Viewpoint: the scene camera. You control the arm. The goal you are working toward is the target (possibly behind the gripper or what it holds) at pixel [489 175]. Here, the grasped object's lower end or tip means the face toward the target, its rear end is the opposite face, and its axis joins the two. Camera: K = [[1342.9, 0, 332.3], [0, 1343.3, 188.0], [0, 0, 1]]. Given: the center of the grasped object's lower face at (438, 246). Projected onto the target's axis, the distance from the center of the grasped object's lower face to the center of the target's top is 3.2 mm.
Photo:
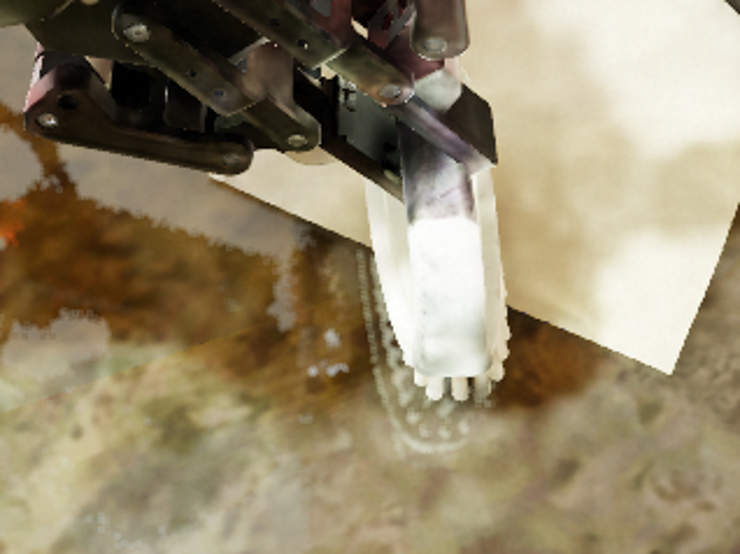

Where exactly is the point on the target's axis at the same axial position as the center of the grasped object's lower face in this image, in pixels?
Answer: (490, 170)
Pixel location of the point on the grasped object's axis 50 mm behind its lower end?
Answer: (445, 158)
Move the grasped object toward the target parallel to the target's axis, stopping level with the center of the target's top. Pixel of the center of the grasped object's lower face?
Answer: (437, 251)
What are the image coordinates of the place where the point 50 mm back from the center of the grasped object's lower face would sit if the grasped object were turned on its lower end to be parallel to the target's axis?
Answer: (449, 160)
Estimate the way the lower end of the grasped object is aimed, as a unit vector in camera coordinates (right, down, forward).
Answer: [0.03, 0.53, 0.85]
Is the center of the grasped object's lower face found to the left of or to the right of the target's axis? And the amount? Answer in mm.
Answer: left, 12.6 mm
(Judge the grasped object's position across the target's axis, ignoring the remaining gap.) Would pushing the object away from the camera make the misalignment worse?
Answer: No
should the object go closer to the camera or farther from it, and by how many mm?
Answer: farther from the camera, 30.5 mm
